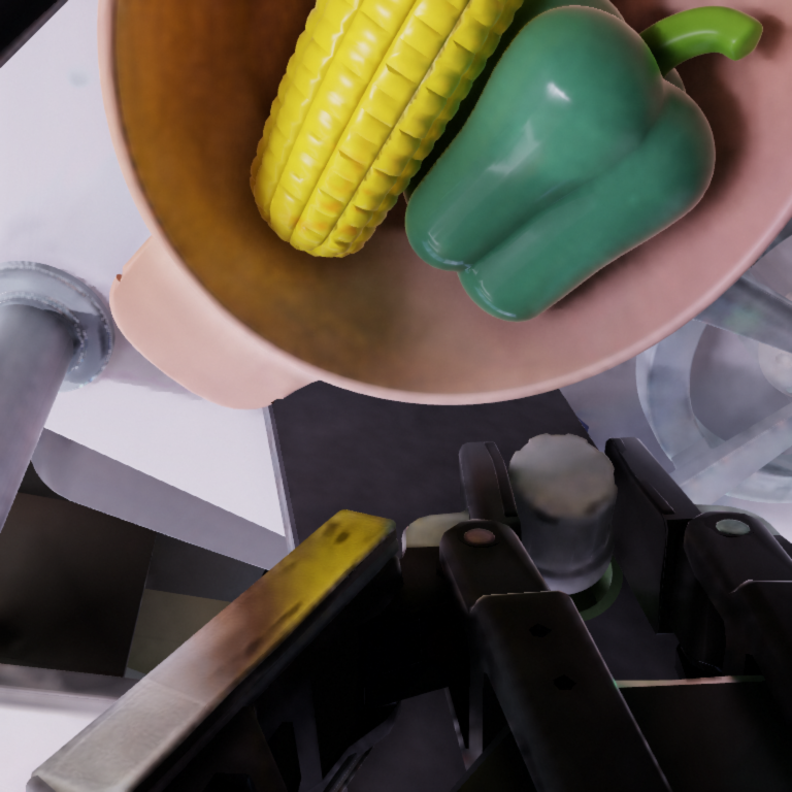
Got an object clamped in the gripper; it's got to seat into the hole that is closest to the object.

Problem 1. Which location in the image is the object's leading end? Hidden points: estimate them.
(550, 539)

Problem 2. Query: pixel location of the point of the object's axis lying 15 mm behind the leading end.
(558, 501)

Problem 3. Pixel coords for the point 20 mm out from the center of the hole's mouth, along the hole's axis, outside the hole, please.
(560, 491)

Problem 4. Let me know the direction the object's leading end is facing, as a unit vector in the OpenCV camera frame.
[0.05, 0.61, 0.79]

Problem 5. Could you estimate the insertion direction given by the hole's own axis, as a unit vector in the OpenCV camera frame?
[-0.04, 0.79, 0.61]

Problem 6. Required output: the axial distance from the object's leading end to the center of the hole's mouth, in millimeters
6.3 mm

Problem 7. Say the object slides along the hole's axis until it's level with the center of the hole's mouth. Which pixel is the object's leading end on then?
(546, 559)

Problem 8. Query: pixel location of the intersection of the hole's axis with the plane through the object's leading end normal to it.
(549, 539)

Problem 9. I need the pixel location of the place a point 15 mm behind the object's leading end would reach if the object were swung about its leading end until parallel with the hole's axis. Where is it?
(562, 486)

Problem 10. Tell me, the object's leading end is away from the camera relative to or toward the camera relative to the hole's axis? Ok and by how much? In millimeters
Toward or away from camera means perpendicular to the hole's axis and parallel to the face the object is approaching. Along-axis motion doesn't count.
away, 0.1 mm

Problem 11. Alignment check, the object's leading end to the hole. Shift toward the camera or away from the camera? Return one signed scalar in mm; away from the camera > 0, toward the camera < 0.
-0.1

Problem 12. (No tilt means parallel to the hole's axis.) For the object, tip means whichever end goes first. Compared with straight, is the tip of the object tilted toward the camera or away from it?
The tip is tilted 15.5° away from the camera.

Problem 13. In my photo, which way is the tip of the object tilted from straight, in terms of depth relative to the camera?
Away from the camera
